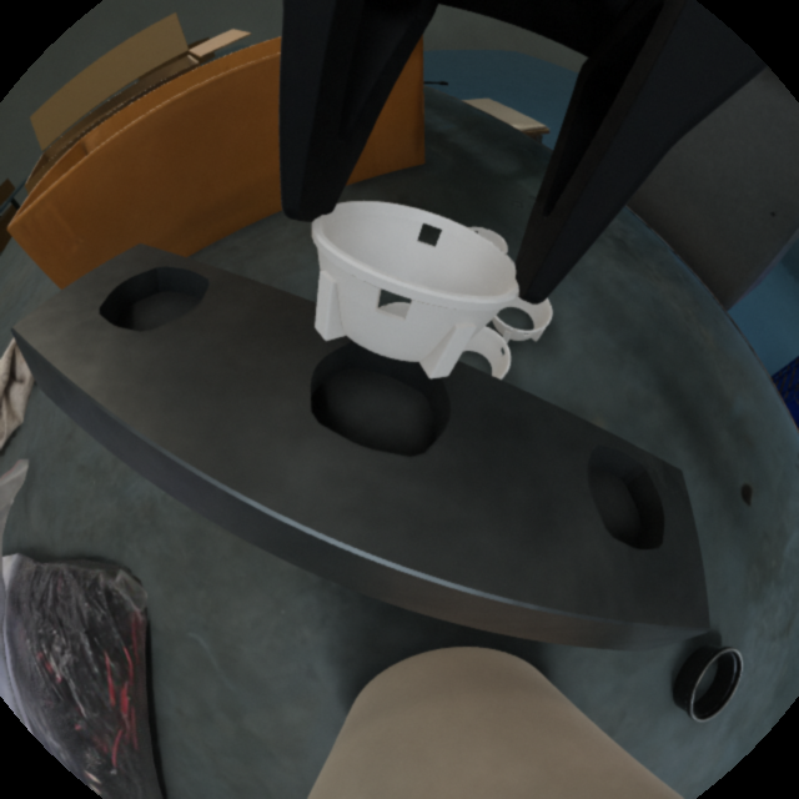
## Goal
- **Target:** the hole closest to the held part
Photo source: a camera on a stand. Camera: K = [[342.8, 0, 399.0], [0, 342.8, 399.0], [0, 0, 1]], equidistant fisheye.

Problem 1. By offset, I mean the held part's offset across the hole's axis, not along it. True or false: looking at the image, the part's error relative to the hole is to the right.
False
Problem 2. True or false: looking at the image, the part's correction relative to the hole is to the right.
True
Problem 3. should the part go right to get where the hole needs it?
yes
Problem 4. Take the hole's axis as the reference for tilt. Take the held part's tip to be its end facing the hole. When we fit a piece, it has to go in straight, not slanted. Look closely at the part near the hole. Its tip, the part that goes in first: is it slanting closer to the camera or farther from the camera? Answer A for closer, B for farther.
B
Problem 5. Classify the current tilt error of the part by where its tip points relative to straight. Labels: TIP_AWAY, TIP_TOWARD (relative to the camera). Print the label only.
TIP_AWAY
